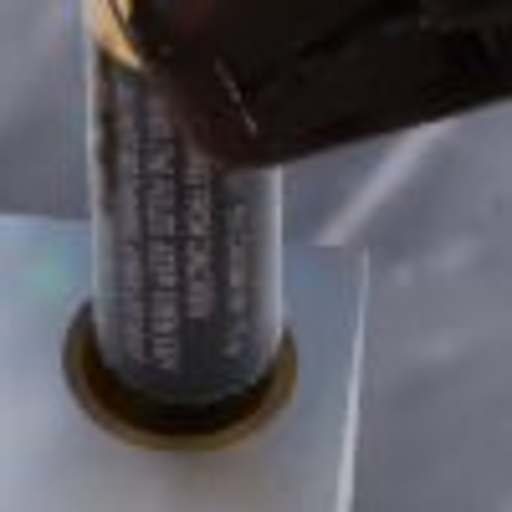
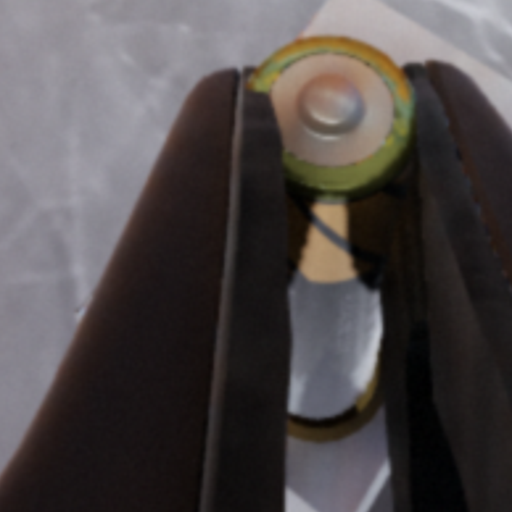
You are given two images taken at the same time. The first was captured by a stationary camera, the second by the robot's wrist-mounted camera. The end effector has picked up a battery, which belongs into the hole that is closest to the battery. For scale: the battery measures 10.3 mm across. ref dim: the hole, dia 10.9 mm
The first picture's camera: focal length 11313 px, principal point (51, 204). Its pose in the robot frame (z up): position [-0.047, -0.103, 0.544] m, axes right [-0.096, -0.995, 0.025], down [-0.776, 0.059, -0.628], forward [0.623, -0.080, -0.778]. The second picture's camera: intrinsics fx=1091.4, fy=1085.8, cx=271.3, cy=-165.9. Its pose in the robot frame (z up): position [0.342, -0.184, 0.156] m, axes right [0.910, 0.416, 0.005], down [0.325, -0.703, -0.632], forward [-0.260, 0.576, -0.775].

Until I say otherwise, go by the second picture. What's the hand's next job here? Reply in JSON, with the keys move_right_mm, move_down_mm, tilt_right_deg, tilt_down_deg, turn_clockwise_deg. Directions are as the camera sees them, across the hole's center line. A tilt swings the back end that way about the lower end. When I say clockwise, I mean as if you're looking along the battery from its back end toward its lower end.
{"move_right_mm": 0.3, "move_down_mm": -0.3, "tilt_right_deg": 1, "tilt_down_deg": 4, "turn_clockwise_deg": 0}
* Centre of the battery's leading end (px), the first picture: (189, 334)
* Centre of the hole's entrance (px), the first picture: (179, 359)
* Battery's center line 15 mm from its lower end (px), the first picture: (185, 172)
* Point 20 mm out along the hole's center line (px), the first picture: (192, 130)
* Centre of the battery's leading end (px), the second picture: (315, 356)
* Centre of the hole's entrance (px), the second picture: (317, 359)
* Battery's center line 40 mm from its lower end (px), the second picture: (328, 134)
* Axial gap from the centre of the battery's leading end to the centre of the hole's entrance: 2 mm
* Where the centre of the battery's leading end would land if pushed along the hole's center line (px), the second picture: (314, 363)
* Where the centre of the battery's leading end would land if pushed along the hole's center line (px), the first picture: (187, 361)
